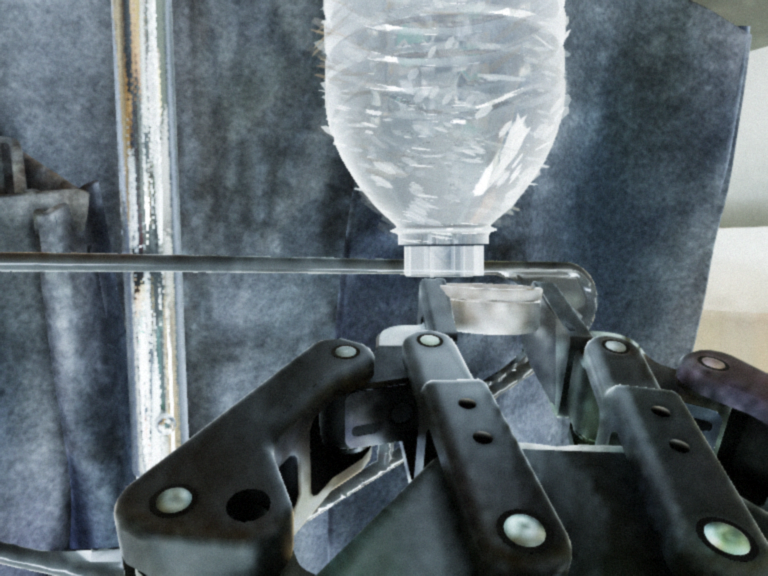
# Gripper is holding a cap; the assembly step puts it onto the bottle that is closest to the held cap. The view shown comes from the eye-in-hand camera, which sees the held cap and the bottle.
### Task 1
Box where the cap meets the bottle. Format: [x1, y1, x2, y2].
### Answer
[350, 80, 670, 400]
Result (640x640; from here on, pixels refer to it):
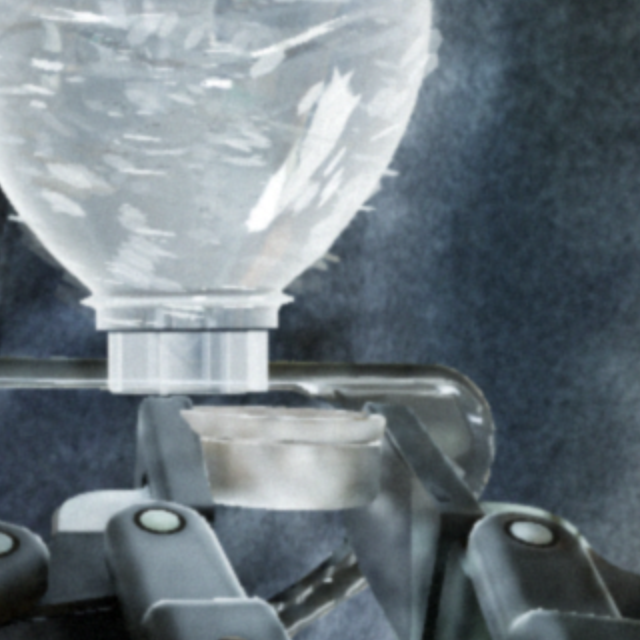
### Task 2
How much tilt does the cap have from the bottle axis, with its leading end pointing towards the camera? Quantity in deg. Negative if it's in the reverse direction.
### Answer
-1.1
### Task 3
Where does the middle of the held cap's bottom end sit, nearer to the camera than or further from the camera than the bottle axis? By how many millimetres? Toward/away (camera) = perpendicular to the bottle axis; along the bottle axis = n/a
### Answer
Hard to tell from this view: somewhere between 10.0 mm nearer and 9.0 mm further. I'd look again from closer, or from another side.
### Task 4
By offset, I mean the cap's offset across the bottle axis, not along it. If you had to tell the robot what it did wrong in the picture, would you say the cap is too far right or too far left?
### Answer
I'd say it's too far right.
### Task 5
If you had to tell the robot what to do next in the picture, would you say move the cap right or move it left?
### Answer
I'd say move it left.
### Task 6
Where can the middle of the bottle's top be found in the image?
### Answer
(186, 389)
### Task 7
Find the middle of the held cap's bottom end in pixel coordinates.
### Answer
(279, 412)
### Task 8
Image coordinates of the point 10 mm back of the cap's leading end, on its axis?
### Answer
(277, 483)
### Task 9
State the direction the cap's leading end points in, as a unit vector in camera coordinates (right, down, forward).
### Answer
[0.03, -1.00, -0.06]
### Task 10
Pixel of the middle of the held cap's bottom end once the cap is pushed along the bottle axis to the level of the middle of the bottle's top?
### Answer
(279, 389)
